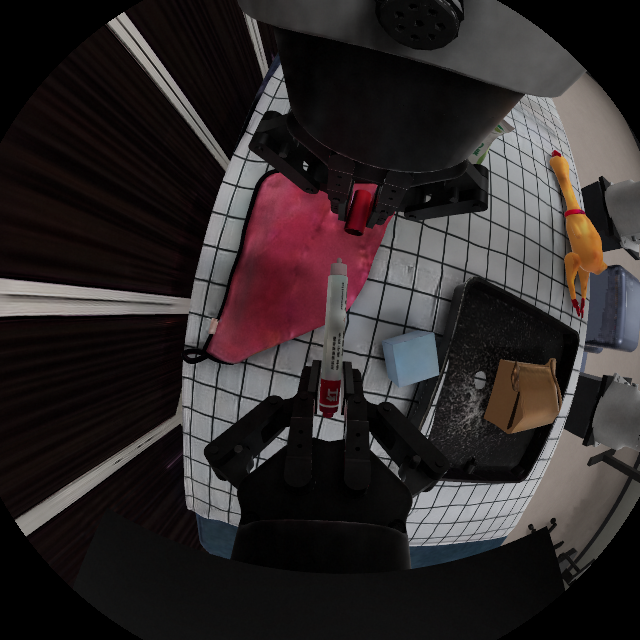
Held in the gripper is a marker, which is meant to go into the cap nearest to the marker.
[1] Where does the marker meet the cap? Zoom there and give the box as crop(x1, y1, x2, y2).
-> crop(280, 180, 400, 300)
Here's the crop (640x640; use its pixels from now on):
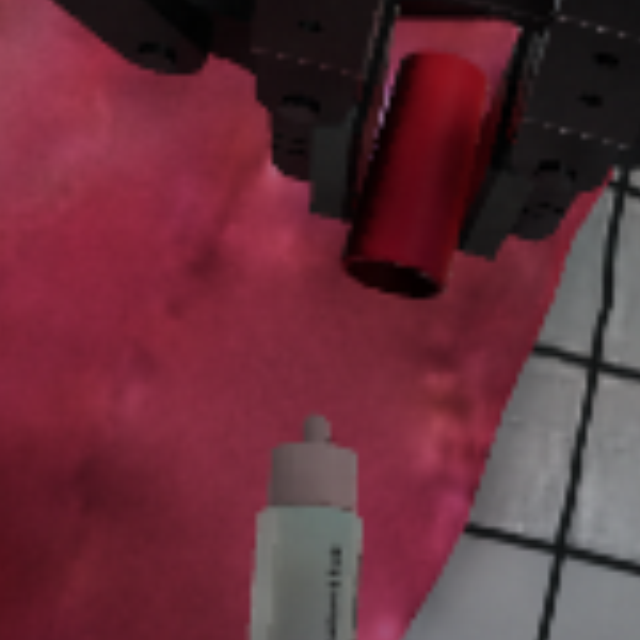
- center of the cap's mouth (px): [392, 279]
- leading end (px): [316, 414]
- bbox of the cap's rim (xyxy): [346, 260, 438, 297]
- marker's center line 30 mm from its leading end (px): [304, 617]
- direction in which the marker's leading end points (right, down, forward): [0.07, -1.00, 0.04]
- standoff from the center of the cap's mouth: 23 mm
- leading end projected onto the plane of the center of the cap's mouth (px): [354, 269]
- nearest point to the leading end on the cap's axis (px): [355, 423]
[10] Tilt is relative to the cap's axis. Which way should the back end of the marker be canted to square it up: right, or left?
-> It should be canted left.
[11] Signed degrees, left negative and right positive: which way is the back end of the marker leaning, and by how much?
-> +10.8°
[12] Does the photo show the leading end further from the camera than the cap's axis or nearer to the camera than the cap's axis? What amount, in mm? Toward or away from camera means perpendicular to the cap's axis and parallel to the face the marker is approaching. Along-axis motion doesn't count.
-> Unclear from this view: somewhere between 9 mm nearer and 2 mm further. I'd look again from closer, or from another side.
